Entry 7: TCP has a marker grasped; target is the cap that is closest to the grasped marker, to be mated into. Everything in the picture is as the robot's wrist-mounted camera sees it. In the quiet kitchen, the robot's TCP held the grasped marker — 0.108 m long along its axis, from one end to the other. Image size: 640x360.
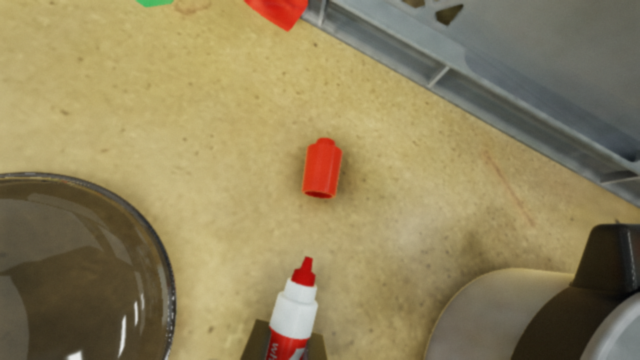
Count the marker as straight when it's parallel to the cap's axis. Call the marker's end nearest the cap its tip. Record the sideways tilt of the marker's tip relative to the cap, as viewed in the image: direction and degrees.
Right, 7°
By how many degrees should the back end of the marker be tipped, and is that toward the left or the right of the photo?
7°, toward the right.
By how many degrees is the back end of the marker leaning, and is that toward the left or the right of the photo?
7°, toward the left.
